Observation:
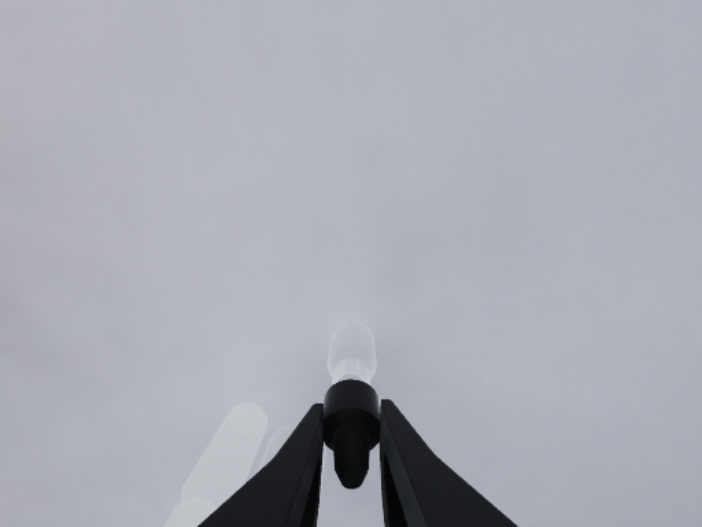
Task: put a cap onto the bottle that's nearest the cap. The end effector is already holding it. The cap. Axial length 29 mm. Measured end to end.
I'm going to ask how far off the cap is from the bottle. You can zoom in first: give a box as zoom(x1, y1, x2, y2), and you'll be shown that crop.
zoom(260, 347, 440, 527)
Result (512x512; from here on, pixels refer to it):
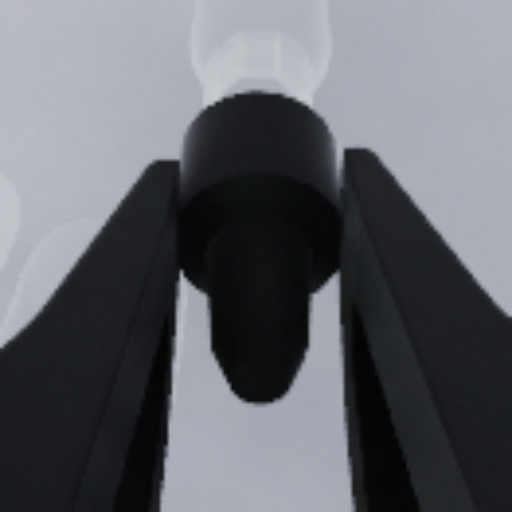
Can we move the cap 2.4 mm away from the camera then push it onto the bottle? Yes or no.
No. That move goes the wrong way. Swing the cap's tail end 9.6 degrees toward the camera, pivoting on its leading end. Shift the cap 2.4 mm toward the camera. Then guide it straight on.
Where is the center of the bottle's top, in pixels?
(256, 119)
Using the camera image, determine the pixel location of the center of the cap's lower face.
(258, 155)
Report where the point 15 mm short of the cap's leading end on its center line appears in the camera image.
(257, 257)
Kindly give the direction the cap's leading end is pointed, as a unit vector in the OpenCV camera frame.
[0.01, -0.32, 0.95]
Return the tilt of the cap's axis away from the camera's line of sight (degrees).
40.5
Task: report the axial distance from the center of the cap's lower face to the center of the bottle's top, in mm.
4.1
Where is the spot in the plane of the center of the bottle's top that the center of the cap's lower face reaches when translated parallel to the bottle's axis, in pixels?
(258, 137)
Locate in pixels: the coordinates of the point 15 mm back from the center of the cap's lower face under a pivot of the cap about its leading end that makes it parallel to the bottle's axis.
(256, 236)
